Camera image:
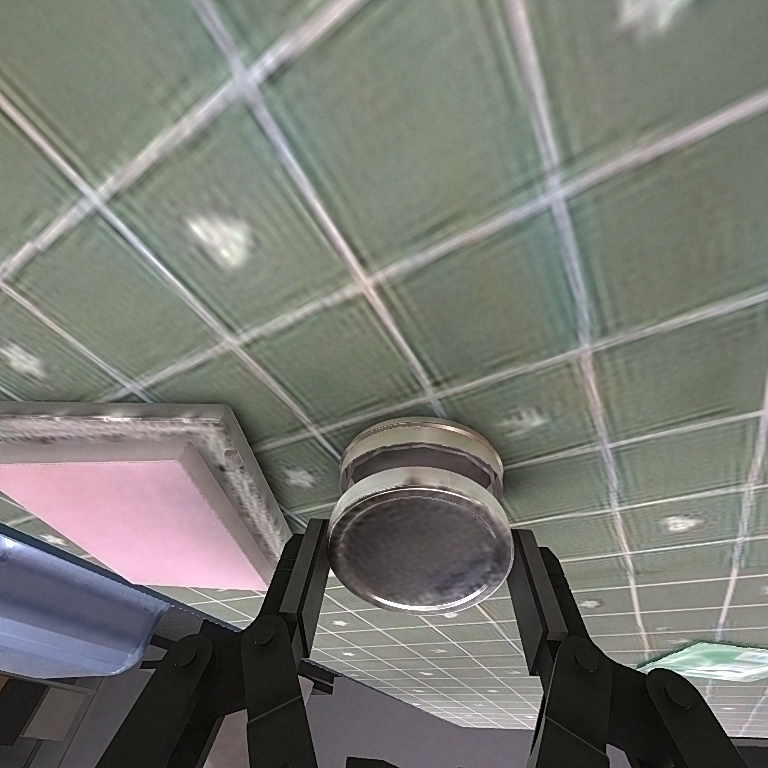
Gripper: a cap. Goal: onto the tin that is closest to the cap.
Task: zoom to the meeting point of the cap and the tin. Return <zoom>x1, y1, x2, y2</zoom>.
<zoom>310, 360, 580, 630</zoom>
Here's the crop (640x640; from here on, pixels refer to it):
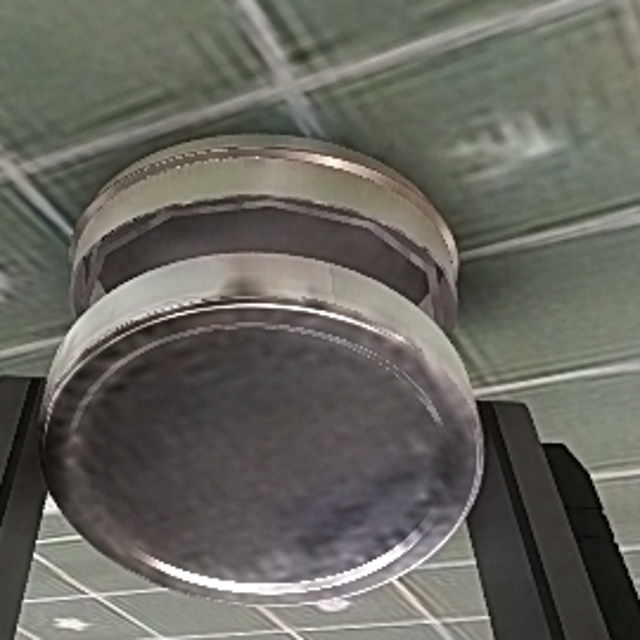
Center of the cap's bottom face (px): (255, 421)
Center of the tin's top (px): (259, 316)
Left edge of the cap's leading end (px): (47, 414)
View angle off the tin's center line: 59°
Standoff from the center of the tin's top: 15.3 mm
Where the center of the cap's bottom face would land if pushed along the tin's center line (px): (256, 333)
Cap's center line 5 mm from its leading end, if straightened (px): (255, 452)
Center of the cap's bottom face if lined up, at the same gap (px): (259, 404)
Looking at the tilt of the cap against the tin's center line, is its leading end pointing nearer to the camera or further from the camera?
Further
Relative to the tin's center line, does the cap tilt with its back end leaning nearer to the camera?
Yes
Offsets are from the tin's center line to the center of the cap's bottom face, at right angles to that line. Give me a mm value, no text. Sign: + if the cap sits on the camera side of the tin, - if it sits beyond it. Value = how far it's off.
-5.4
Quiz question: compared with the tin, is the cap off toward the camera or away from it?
Away from it
